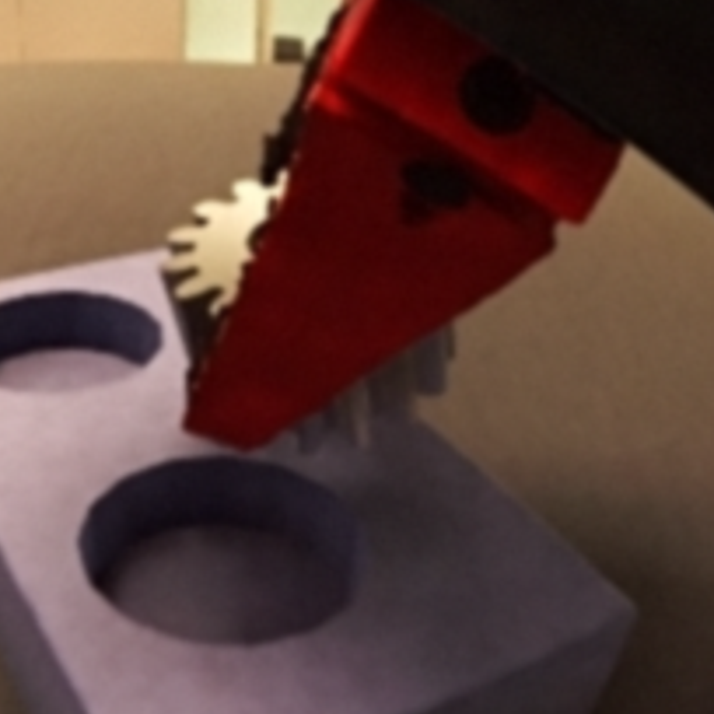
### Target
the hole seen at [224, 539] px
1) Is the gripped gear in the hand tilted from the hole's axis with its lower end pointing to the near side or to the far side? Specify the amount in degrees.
far side, 11 degrees
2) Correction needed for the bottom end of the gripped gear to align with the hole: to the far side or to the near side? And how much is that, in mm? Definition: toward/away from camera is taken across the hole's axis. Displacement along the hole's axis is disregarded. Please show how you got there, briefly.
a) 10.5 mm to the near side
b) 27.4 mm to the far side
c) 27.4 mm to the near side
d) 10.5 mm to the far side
Lower end at (325, 364), hole at (224, 539)
Gap along the axis ≈ 16.1 mm
Pushed straight in, it lands at (315, 446)
Its miss has a component of 102.5 px to the far side
Scale that way ≈ 3.74 px/mm
Offset = 102.5 / 3.74 = 27.4 mm
Answer: c
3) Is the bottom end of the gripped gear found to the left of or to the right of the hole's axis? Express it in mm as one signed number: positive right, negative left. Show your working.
Lower end at (325, 364), hole at (224, 539)
Gap along the axis ≈ 16.1 mm
Pushed straight in, it lands at (315, 446)
Its miss has a component of 80.9 px right
Scale that way ≈ 6.23 px/mm
Offset = 80.9 / 6.23 = 13.0 mm
Answer: 13.0
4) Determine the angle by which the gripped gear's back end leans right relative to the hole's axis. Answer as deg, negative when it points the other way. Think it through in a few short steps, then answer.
Lower end at (325, 364)
10 mm back along its center line: (315, 315)
If it were straight, that would be at (331, 309)
The difference has a component of 15.4 px left
At about 6.4 px/mm, that's 15.4 / 6.4 = 2.4 mm
Its back end leans asin(2.4 / 10) = 14° that way, so its lower end points right
Answer: -14
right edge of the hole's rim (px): (370, 555)
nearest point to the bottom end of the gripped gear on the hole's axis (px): (230, 451)
